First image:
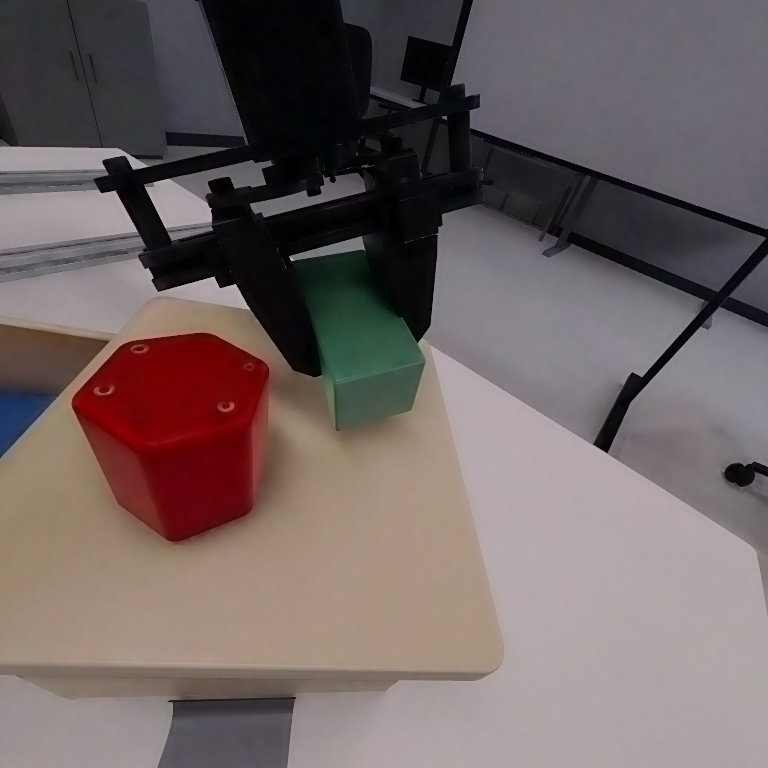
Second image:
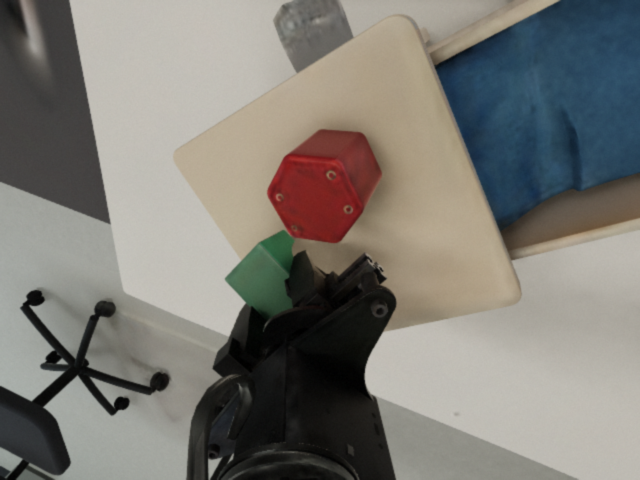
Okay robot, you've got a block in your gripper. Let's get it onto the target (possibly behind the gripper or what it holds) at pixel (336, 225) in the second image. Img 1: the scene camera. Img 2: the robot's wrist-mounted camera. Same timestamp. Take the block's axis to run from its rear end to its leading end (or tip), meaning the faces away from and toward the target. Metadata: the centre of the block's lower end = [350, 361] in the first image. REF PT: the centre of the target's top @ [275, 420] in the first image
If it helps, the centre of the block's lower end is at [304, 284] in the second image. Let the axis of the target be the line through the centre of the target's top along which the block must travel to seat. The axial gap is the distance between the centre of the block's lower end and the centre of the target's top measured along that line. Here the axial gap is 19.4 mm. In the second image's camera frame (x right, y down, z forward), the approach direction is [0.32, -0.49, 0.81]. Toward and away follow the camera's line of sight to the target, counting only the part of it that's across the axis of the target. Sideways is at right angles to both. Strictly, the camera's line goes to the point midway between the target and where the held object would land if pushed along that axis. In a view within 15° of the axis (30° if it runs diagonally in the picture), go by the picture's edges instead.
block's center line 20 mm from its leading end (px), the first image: [349, 325]
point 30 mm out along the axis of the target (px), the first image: [278, 360]
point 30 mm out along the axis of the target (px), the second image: [318, 253]
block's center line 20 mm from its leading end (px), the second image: [291, 298]
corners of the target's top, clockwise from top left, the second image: [167, 154], [406, 2], [528, 306], [298, 349]
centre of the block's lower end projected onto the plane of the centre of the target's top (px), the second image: [315, 265]
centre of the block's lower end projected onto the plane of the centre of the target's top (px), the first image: [343, 395]
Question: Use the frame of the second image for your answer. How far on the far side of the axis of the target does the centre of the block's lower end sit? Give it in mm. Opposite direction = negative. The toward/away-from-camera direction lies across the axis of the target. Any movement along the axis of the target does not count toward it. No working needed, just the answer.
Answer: 31
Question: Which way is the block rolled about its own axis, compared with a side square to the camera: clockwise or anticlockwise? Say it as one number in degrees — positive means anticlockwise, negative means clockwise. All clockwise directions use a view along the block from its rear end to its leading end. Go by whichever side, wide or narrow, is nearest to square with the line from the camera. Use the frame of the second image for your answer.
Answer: -3.7
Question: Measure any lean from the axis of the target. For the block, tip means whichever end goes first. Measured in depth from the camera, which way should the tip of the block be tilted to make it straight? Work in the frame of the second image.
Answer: Toward the camera
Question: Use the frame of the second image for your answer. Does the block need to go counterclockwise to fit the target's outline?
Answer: No
